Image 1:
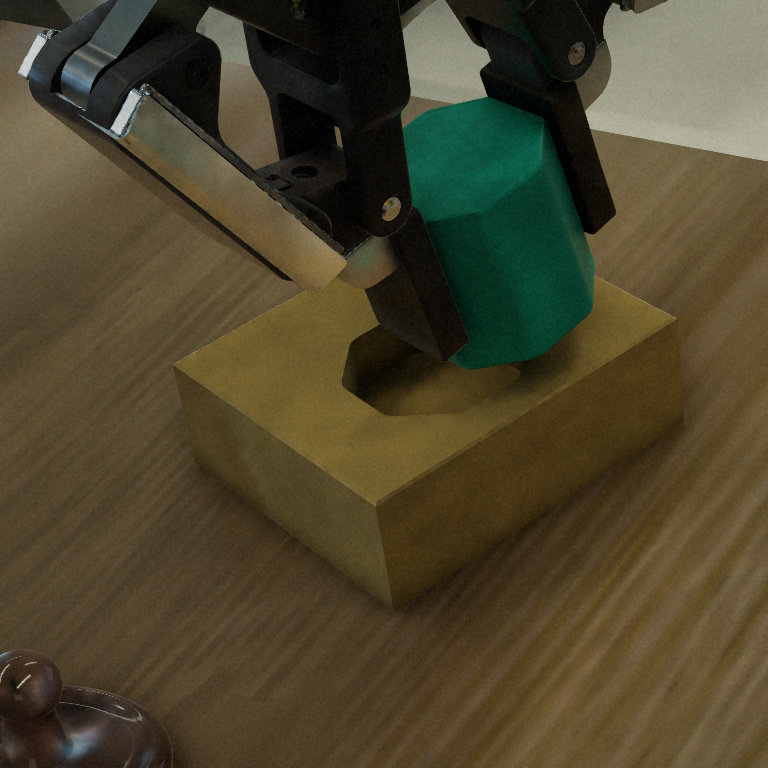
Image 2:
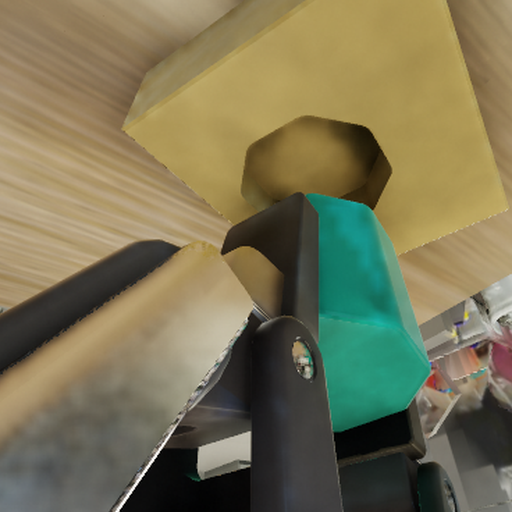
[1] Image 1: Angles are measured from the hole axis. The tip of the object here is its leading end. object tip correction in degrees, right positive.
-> -11

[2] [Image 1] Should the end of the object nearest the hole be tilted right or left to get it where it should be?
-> left

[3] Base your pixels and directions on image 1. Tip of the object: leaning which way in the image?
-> Right

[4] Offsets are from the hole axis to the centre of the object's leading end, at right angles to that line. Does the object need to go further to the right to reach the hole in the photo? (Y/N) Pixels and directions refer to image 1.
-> N

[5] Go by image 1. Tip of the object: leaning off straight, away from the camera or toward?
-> Away

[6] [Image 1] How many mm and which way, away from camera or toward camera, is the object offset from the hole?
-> 2 mm away from the camera.
